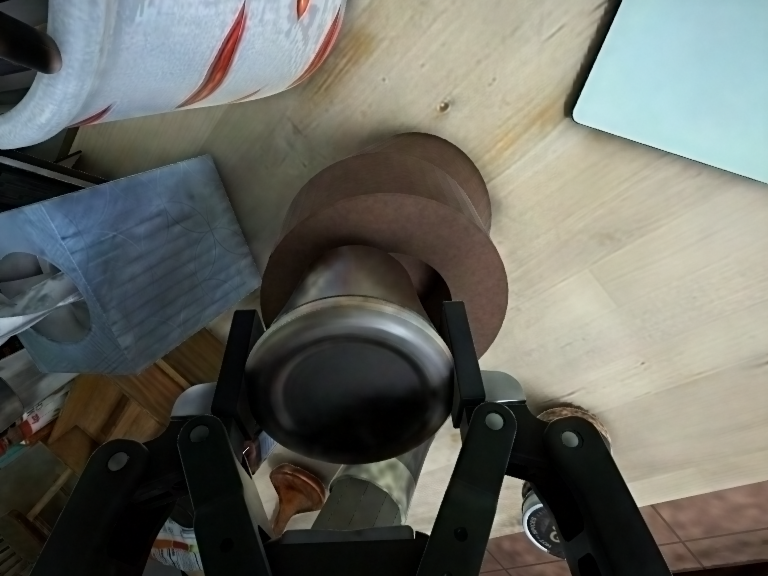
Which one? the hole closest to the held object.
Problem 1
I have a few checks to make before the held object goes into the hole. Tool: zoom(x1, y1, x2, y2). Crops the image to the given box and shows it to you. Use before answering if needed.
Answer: zoom(190, 100, 540, 450)
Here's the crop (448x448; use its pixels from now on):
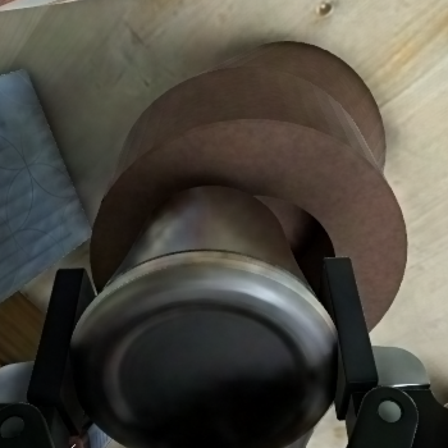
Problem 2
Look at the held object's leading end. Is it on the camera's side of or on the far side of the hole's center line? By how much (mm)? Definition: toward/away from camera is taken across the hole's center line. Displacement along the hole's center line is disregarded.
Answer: camera's side, 17 mm
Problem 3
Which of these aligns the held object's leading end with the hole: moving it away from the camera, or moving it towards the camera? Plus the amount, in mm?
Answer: away, 17 mm
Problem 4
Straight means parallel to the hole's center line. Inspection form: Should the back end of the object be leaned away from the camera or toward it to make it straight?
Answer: The back end should be leaned 3° away from the camera.
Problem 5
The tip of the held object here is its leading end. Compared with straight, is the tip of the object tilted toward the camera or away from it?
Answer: The tip is tilted 3° away from the camera.
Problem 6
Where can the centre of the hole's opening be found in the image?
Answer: [250, 270]
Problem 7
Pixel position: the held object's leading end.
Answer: [212, 251]
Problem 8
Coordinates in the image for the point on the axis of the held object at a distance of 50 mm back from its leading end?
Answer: [208, 353]
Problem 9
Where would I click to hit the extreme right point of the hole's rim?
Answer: [335, 268]
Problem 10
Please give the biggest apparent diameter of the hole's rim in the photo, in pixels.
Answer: 172 px
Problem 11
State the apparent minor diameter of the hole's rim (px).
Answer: 138 px
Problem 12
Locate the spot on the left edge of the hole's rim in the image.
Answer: [163, 272]
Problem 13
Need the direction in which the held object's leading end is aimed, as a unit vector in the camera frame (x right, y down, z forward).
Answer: [-0.03, -0.50, 0.87]
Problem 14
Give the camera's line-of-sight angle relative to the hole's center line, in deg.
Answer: 36 degrees
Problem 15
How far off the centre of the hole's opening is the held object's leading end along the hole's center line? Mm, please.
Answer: 12 mm
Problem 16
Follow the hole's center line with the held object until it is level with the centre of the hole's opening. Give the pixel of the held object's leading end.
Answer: [213, 232]
